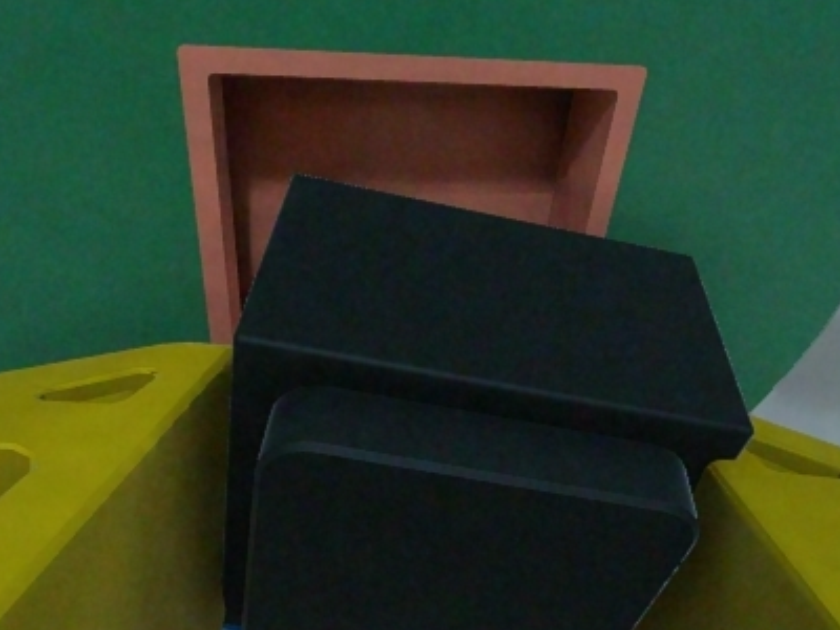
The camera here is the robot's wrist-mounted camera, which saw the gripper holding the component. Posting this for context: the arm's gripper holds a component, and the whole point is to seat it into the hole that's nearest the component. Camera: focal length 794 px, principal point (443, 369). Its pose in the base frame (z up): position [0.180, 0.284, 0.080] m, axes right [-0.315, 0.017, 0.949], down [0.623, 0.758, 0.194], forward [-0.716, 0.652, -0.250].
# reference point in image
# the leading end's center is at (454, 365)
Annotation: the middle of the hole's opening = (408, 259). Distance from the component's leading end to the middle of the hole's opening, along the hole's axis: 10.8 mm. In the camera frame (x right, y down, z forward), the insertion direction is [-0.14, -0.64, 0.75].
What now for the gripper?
Swing the component's tail end 10° right, pivoting on its leading end. Twist it 7° counterclockwise, as seen from its tail end. Move the component 0.0019 m left and 0.0050 m toward the camera. Then slide it straight in.

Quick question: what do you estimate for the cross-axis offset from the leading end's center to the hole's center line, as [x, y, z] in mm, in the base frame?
[1.2, -4.6, -2.4]

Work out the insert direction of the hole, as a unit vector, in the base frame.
[-0.89, 0.00, -0.45]

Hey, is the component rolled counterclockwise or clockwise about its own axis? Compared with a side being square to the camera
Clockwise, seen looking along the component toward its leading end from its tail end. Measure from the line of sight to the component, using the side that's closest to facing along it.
Clockwise

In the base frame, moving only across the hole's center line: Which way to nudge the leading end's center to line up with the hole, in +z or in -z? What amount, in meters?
-z, 0.0024 m

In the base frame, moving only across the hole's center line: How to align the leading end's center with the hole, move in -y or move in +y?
-y

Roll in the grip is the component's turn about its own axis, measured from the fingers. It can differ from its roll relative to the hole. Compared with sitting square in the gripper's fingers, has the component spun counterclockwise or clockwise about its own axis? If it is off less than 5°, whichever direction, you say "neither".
Clockwise

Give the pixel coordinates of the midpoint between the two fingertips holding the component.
(442, 398)

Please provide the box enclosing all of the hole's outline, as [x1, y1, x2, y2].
[206, 72, 619, 396]

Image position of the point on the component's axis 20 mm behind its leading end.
(447, 555)

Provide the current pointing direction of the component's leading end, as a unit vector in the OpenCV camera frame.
[0.04, -0.67, 0.75]

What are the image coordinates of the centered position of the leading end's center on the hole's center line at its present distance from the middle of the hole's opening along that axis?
(422, 327)

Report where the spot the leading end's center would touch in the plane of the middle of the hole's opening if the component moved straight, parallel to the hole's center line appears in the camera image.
(437, 296)

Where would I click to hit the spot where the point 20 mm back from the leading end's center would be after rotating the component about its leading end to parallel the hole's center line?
(499, 549)
